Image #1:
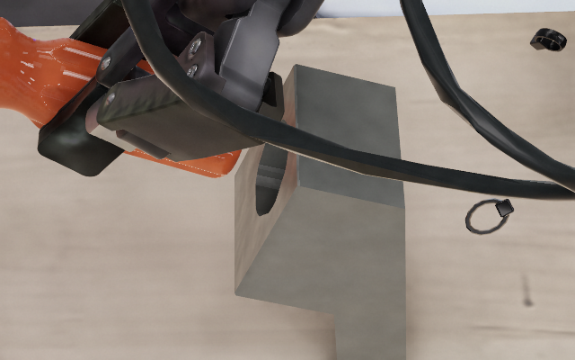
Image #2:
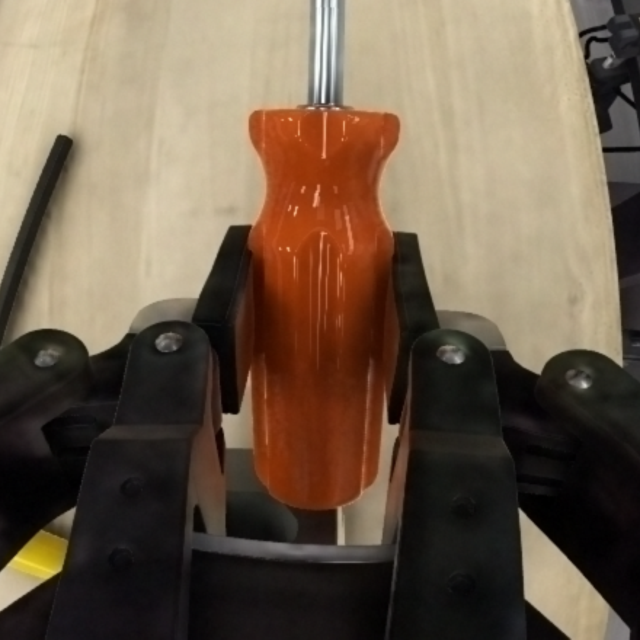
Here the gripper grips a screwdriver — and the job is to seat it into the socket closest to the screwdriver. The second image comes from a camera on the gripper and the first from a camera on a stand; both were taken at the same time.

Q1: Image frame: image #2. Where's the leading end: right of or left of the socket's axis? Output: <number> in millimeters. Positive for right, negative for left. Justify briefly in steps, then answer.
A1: Leading end at (316, 479), socket at (232, 527)
Gap along the axis ≈ 6.6 mm
Pushed straight in, it lands at (317, 499)
Its miss has a component of 88.0 px right
Scale that way ≈ 4.15 px/mm
Offset = 88.0 / 4.15 = 21.2 mm
Answer: 21.2
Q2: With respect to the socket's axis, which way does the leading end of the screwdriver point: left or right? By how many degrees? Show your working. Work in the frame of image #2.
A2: Leading end at (316, 479)
50 mm back along its center line: (320, 285)
If it were straight, that would be at (302, 284)
The difference has a component of 17.1 px right
At about 4.8 px/mm, that's 17.1 / 4.8 = 3.6 mm
Its back end leans asin(3.6 / 50) = 4° that way, so its leading end points left
Answer: Left, 4°
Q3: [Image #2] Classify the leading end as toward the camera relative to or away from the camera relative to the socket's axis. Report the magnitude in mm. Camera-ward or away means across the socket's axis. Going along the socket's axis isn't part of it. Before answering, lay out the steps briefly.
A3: Image #2: leading end at (316, 479), socket at (232, 527)
Image #1: leading end at (238, 137), socket at (271, 167)
Let g be the gap along the axis, d the offset away from image #2's camera, and s the offset to the right in image #2
s ≈ 21.2 mm
In image #2 it looks 8.4 mm out along the axis: 0.75 g + 0.66 d - 0.07 s = 8.4
In image #1 it looks -7.2 mm across the axis (down is positive): 0.79 d - 0.62 s = -7.2
Solving: g = 6.6 mm, d = 7.5 mm
Answer: Away, 7.5 mm
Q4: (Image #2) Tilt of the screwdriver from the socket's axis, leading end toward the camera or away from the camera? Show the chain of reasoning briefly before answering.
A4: If it were straight, the screwdriver would be seen about 53° from end-on
It's seen about 51° from end-on
Its back end leans 53 - 51 = 2° toward the camera, so its leading end points away from the camera
Answer: Away
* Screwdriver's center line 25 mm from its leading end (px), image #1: (163, 115)
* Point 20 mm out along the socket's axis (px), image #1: (208, 154)
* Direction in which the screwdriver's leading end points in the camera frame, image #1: [0.93, 0.27, 0.24]
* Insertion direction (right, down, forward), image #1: [0.94, 0.20, 0.28]
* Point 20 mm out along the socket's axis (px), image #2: (220, 461)
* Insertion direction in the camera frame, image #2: [0.05, 0.98, 0.17]
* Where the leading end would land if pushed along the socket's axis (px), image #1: (258, 141)
